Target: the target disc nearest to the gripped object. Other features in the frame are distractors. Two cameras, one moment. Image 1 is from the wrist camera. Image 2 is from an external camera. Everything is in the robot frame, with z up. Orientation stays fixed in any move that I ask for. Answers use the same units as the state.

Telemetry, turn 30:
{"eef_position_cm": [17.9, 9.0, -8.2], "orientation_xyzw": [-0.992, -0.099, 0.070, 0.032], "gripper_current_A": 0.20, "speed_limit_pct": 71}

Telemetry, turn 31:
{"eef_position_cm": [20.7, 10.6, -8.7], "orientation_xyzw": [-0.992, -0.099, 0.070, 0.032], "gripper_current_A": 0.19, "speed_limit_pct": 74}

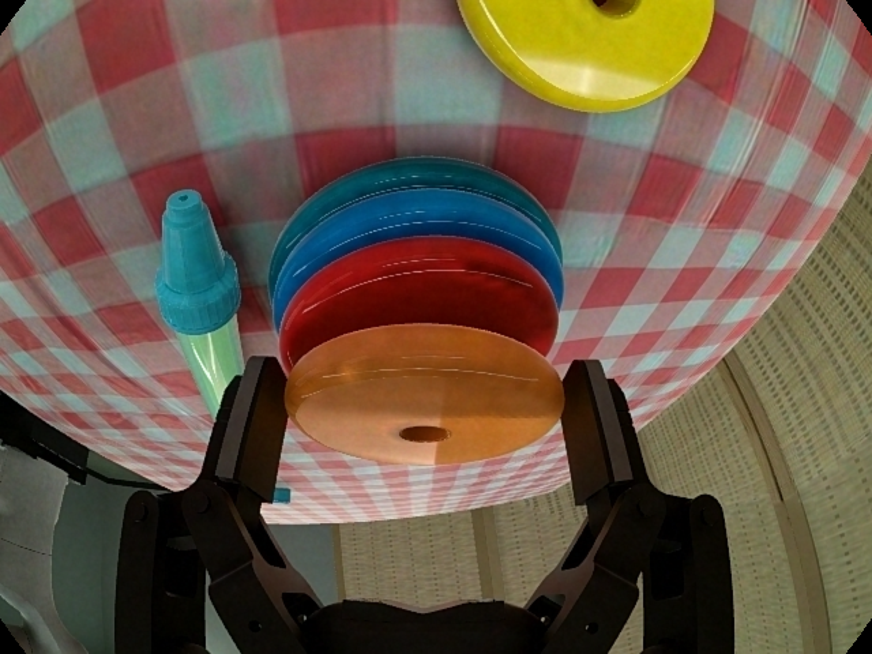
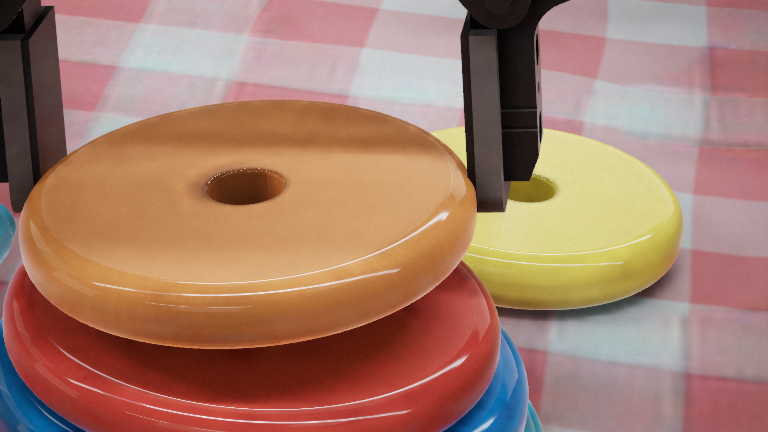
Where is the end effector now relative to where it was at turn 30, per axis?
[2.8, 1.6, -0.5]
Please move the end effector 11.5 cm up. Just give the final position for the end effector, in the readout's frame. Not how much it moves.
[20.7, 10.6, 2.8]
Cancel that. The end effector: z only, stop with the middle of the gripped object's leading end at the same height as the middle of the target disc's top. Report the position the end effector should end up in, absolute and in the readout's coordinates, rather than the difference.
[20.7, 10.6, -9.8]
